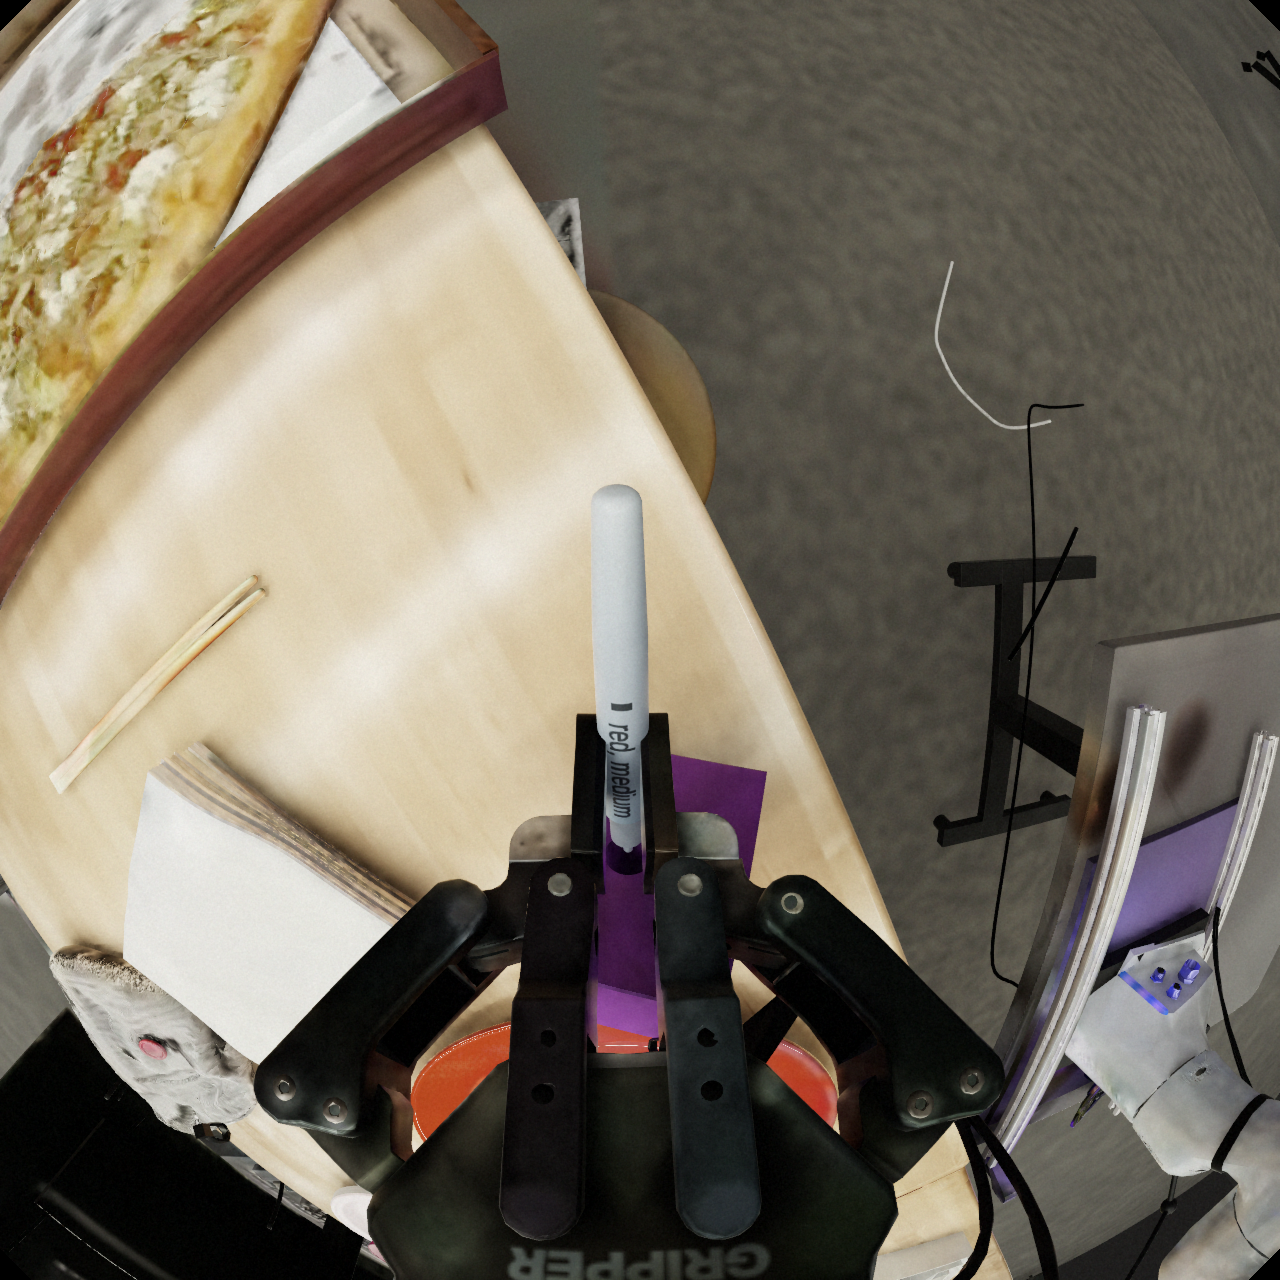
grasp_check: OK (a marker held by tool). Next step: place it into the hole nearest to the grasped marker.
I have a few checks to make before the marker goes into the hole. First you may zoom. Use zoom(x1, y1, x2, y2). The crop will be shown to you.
zoom(550, 720, 720, 890)
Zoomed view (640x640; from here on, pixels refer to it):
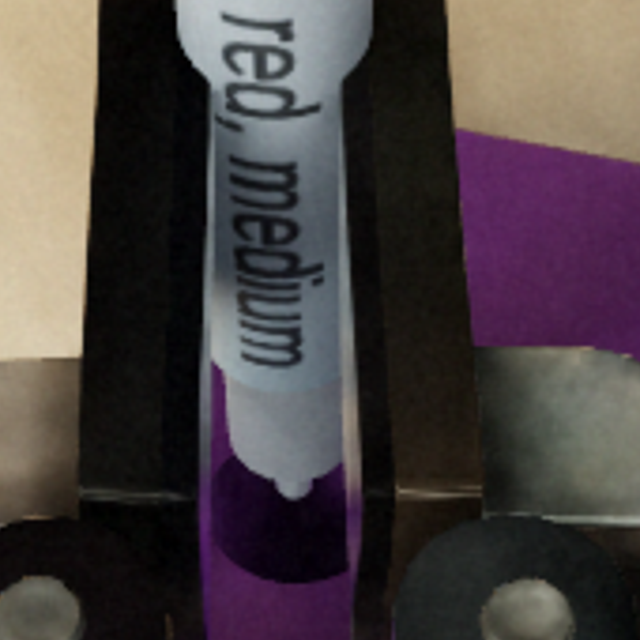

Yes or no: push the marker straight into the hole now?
Yes. It's lined up and straight, so slide it straight in.
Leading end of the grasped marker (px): (294, 490)
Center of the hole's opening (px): (295, 506)
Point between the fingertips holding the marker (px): (278, 71)
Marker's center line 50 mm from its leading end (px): (278, 59)
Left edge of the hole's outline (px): (205, 507)
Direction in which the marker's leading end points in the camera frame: [0.00, 0.77, 0.63]
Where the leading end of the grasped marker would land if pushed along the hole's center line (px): (294, 505)
